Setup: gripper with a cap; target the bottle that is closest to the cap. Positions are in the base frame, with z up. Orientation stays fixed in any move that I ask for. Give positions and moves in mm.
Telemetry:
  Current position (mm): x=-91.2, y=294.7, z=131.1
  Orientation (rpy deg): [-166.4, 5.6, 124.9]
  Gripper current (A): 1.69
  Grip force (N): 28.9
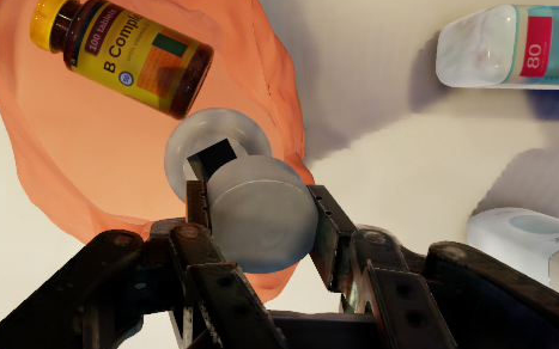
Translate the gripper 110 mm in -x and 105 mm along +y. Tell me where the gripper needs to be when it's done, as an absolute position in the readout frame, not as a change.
x=-201.2, y=399.7, z=131.1
